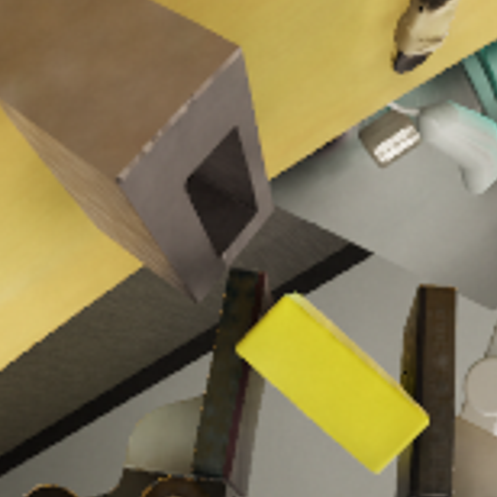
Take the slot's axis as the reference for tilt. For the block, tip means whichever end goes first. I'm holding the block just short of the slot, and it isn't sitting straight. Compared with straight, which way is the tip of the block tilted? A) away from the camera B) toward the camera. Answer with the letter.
B
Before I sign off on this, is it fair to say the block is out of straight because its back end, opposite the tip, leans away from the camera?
Yes
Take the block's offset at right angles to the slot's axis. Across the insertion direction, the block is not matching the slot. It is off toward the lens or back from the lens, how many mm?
Toward the lens, 6.0 mm.
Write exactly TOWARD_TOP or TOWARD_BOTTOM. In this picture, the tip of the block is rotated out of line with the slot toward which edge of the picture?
TOWARD_TOP
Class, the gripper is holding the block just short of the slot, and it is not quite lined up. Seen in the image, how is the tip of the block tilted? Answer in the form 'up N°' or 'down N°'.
up 9°
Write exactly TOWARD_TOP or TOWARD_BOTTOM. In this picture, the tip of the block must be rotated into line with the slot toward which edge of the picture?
TOWARD_BOTTOM
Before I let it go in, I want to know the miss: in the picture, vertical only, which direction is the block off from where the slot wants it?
Down
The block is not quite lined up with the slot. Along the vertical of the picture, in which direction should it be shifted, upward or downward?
Upward
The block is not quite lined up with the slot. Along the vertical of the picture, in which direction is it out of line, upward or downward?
Downward
